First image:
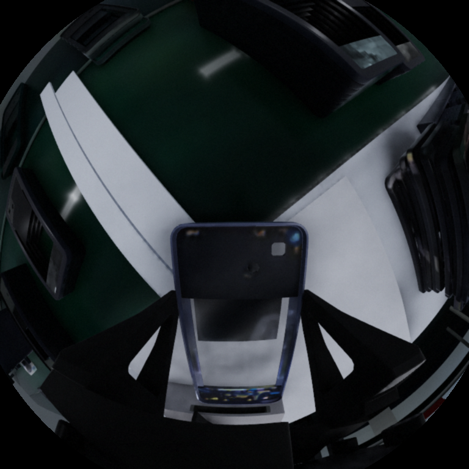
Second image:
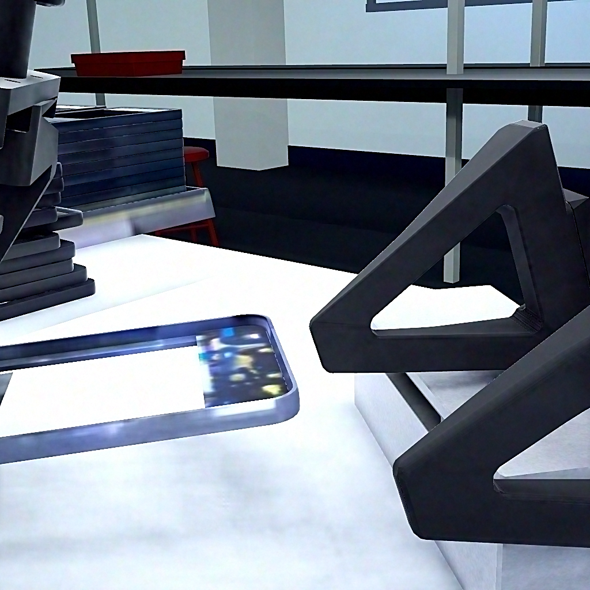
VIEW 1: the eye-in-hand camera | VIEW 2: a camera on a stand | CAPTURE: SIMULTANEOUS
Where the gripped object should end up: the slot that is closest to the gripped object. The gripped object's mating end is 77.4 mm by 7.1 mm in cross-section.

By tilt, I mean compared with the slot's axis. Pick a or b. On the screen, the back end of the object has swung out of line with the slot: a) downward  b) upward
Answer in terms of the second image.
a
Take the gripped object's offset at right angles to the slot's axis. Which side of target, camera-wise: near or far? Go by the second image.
Far.
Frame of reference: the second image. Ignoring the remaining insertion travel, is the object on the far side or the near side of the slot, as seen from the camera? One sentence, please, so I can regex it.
It is on the far side.
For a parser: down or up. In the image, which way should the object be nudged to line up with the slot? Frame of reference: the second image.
down
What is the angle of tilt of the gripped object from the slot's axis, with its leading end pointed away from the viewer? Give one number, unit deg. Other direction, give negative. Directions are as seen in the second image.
-2.3
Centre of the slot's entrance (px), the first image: (229, 410)
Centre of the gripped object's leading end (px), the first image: (239, 402)
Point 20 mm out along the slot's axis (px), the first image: (228, 403)
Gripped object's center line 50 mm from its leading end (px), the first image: (239, 372)
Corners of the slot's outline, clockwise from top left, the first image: (194, 405), (266, 406), (266, 412), (193, 411)
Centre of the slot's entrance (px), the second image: (397, 376)
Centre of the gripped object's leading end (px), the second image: (284, 358)
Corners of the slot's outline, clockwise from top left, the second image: (365, 322), (441, 417), (440, 447), (365, 346)
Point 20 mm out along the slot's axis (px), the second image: (332, 382)
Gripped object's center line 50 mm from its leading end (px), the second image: (118, 381)
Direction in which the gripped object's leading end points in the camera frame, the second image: [0.98, -0.13, 0.12]
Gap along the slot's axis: 32.3 mm
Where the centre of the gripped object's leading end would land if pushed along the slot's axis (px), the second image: (387, 348)
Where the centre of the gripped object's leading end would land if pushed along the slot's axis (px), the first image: (240, 414)
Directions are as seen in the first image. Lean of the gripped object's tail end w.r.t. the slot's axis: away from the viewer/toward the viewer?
Away
